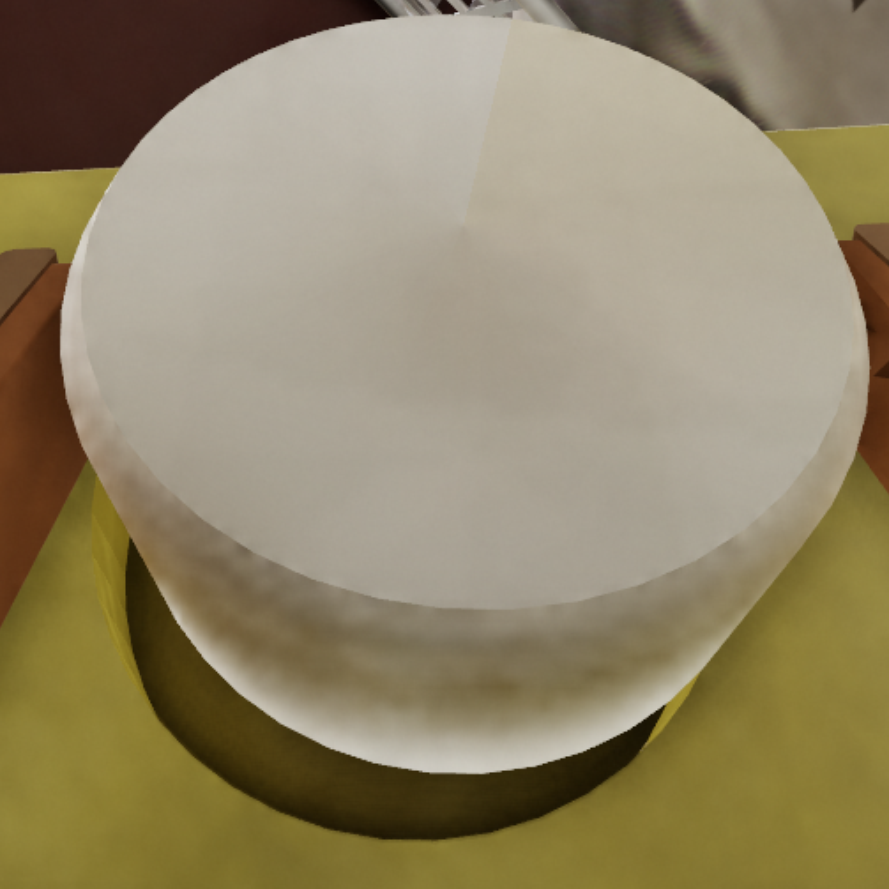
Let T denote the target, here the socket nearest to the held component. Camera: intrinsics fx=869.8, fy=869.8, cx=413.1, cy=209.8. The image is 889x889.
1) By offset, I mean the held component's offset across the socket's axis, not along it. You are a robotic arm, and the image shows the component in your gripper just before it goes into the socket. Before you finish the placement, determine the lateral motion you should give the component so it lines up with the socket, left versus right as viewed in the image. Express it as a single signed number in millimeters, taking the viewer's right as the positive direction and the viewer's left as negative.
-2.7 mm
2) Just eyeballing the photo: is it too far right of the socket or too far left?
It's too far right.
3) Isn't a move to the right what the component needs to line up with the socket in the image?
No
